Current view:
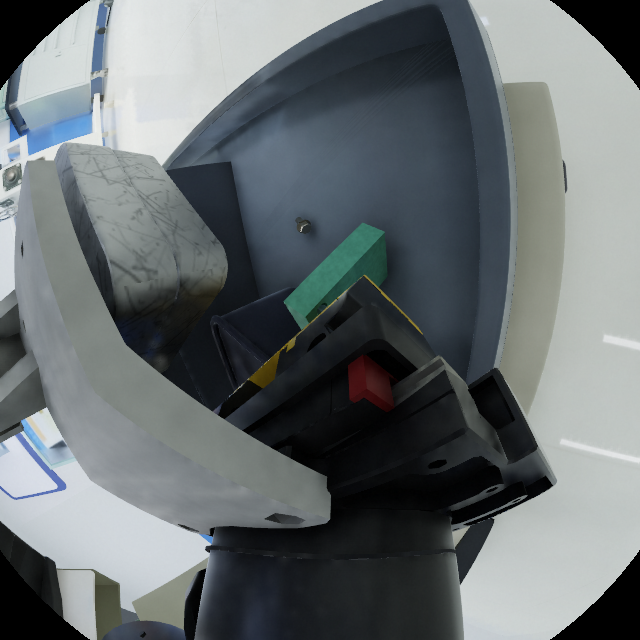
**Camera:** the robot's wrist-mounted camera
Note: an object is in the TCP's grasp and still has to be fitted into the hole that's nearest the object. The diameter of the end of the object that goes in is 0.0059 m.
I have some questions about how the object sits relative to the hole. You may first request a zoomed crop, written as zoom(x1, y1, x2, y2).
zoom(270, 250, 370, 350)
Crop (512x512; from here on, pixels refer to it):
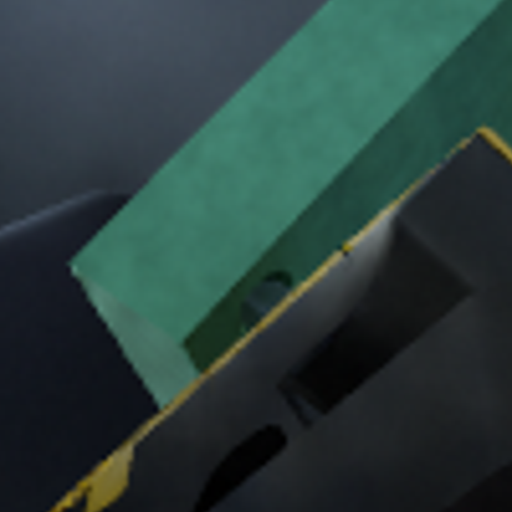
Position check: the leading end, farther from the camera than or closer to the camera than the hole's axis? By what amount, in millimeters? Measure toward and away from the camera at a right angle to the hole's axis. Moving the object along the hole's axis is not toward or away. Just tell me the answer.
1.8 mm closer
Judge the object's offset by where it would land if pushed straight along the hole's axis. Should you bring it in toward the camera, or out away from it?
Out away from it
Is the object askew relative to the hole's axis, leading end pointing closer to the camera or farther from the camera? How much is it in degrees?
10 degrees farther
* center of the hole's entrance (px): (267, 304)
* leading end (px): (263, 306)
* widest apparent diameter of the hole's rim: 77 px
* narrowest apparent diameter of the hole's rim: 38 px
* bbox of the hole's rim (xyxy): [240, 270, 293, 337]
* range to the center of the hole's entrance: 14.4 cm
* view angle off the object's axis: 50 degrees
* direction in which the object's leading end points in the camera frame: [-0.63, -0.46, 0.63]
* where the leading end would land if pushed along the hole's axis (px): (257, 302)
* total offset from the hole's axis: 1.8 mm
